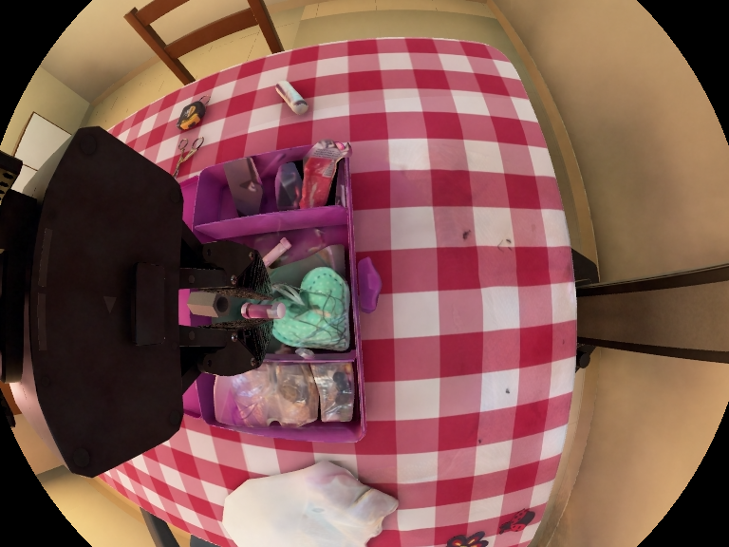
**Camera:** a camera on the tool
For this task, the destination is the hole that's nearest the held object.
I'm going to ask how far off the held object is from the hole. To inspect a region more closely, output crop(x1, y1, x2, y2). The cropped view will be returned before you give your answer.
crop(190, 240, 310, 360)
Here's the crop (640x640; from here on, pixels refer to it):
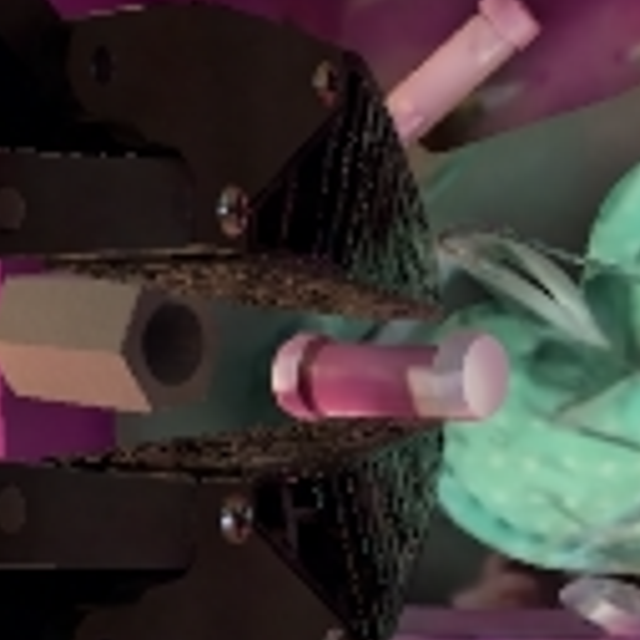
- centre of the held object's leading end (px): (298, 375)
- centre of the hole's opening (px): (173, 343)
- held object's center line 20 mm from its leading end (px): (400, 382)
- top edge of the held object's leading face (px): (300, 333)
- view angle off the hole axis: 41°
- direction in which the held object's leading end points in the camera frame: [-0.95, 0.03, 0.30]
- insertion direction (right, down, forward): [-0.95, 0.02, 0.31]
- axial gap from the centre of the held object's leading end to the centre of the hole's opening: 32 mm
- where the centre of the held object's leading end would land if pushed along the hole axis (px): (163, 364)
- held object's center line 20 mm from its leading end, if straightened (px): (398, 382)
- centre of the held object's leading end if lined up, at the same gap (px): (308, 353)
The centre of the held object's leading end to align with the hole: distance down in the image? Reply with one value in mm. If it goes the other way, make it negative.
-3
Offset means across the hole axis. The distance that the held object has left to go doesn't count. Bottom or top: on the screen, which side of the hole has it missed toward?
bottom
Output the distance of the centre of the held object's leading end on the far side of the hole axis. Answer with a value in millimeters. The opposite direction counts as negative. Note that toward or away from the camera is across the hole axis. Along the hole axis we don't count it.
-2
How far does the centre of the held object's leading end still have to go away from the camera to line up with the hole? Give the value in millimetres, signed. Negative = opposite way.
2
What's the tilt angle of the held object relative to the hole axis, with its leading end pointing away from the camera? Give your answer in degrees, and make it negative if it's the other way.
-1
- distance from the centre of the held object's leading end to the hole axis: 4 mm
